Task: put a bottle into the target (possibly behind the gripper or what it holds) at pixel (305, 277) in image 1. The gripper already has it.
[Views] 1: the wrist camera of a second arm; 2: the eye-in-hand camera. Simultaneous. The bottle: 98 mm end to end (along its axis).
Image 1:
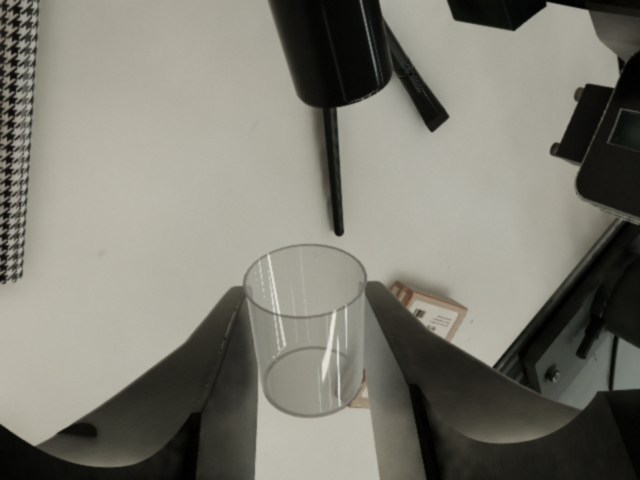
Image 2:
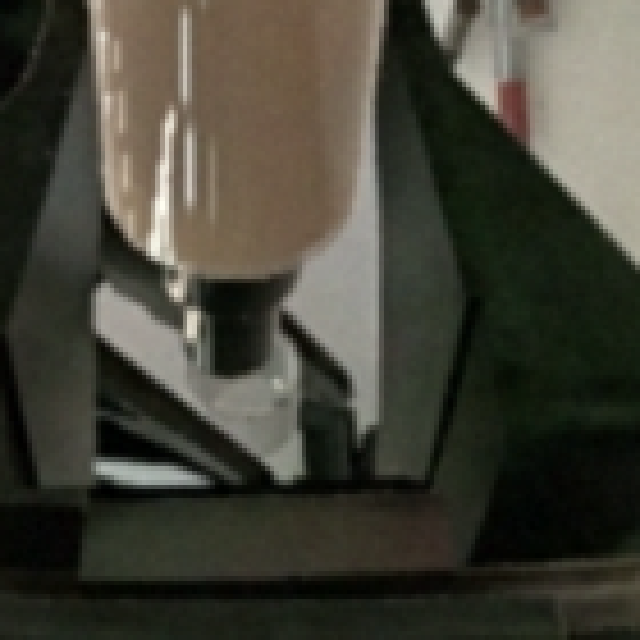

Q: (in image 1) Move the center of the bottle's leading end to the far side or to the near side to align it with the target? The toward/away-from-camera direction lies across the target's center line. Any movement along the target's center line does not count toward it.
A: Near side
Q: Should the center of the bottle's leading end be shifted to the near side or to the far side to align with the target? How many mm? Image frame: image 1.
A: Near side, 5.8 mm
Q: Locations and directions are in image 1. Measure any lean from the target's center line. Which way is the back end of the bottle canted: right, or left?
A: It's canted left.
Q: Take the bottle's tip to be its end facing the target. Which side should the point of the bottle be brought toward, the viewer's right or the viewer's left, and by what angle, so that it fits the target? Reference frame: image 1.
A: The viewer's left, 12°
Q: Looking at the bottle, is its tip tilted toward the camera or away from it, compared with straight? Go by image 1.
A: away
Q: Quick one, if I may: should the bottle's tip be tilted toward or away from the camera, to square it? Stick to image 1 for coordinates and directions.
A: Toward
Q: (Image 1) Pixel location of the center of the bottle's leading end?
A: (345, 86)
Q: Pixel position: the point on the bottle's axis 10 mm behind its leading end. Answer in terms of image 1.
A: (330, 28)
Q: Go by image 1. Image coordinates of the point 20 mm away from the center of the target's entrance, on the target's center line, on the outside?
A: (298, 181)
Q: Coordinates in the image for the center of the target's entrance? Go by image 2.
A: (243, 369)
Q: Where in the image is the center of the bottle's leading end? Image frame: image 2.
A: (229, 344)
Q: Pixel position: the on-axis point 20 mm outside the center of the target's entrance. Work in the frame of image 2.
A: (237, 325)
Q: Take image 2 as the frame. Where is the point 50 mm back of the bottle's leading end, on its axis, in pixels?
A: (234, 125)
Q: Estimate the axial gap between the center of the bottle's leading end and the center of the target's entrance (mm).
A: 33.8 mm
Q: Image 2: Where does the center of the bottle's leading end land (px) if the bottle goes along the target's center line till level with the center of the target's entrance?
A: (240, 417)
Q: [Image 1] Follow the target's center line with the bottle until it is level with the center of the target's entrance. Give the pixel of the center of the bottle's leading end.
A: (350, 257)
